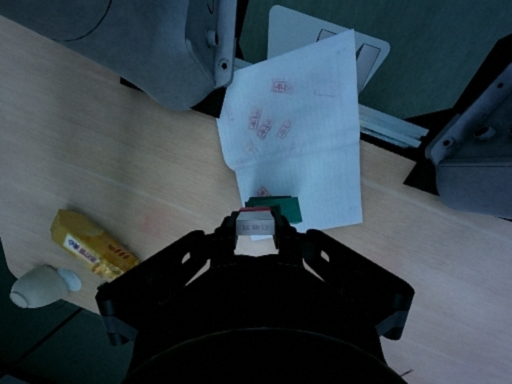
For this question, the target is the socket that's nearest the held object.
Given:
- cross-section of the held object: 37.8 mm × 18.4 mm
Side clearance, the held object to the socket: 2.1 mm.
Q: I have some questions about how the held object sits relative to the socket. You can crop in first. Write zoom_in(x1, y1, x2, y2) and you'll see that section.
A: zoom_in(200, 160, 300, 260)
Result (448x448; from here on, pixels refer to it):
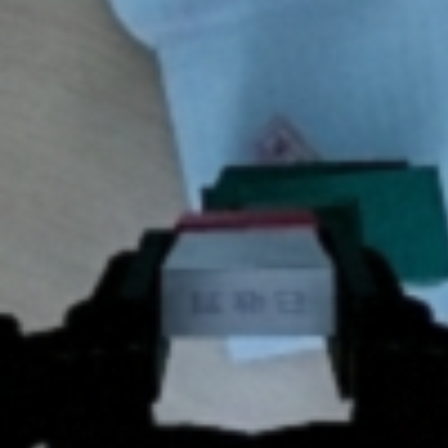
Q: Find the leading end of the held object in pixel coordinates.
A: [247, 242]
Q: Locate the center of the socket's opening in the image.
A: [296, 233]
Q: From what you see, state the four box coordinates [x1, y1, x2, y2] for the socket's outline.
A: [227, 193, 367, 276]
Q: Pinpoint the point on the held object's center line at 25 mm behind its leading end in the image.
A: [247, 260]
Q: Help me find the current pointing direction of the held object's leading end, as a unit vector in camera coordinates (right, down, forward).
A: [-0.01, -0.03, 1.00]
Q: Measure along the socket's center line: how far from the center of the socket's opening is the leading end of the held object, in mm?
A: Hard to tell when looking along the axis: probably 11 to 33 mm. A side view would settle it.
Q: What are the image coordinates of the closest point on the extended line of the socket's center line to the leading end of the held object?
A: [301, 223]
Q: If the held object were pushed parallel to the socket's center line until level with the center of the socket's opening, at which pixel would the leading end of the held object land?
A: [246, 251]
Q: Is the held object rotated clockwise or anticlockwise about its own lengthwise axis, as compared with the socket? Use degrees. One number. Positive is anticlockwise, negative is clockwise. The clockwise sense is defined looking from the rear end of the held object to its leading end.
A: -4.8
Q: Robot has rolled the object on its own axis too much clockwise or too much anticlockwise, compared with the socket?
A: clockwise
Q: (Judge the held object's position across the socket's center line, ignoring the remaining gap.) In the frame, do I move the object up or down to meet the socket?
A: up
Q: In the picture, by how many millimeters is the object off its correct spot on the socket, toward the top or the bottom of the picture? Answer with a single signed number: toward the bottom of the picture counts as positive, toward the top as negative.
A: +5.7 mm
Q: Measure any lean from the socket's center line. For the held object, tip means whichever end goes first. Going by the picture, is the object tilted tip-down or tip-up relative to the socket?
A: tip-up
